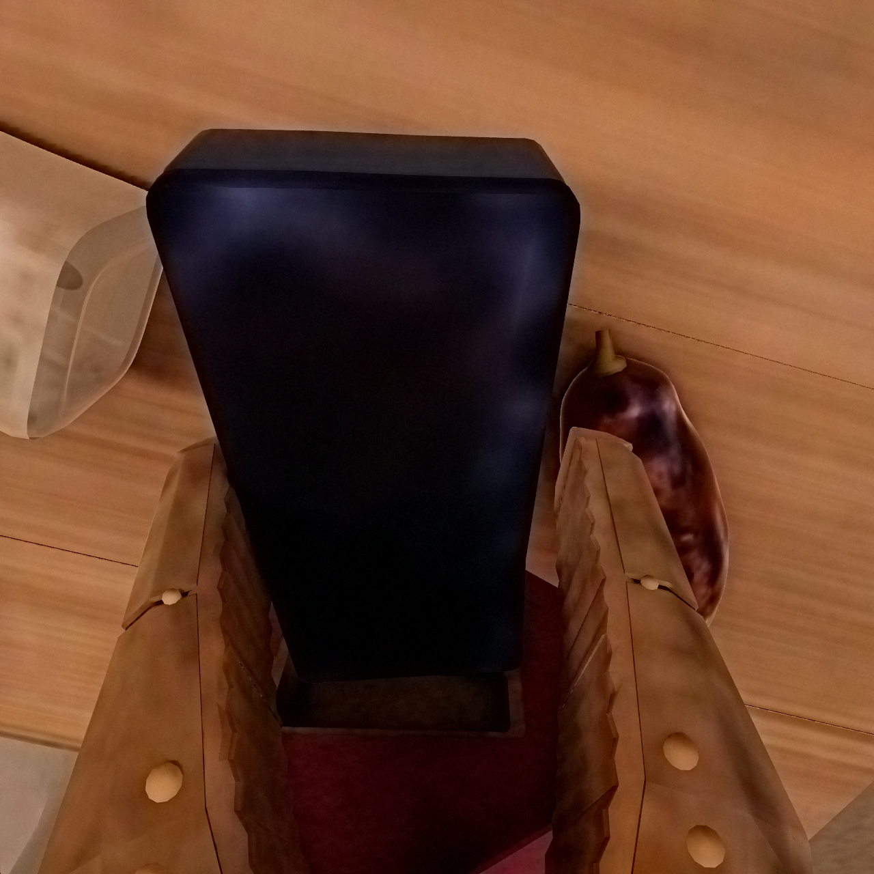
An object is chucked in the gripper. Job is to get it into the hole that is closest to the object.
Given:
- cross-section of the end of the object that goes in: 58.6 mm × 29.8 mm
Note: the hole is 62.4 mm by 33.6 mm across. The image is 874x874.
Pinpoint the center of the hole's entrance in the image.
(393, 674)

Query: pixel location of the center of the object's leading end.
(410, 631)

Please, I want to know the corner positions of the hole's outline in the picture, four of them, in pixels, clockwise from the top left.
(296, 626), (504, 629), (510, 731), (265, 726)

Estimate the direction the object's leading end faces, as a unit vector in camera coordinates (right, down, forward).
[0.02, 0.77, 0.63]

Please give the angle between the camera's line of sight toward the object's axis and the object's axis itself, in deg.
33.7

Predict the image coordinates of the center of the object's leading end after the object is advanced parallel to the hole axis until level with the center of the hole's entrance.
(411, 654)

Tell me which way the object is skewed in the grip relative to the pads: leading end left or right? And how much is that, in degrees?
0.4° right

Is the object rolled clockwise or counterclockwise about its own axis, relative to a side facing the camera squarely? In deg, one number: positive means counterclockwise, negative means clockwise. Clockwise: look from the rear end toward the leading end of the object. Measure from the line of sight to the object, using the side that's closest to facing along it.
-2.2

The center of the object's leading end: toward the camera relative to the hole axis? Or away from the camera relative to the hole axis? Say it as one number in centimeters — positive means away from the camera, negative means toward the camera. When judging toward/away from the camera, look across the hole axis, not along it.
0.6

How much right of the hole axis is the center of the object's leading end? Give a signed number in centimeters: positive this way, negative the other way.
0.5

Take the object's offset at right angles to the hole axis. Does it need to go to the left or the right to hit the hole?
left

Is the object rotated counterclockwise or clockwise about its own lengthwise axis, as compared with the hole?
Counterclockwise

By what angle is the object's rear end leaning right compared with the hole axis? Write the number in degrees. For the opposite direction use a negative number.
-0.5

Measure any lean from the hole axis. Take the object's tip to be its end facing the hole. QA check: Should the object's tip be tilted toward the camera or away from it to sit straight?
The tip should be tilted 9.4° toward the camera.
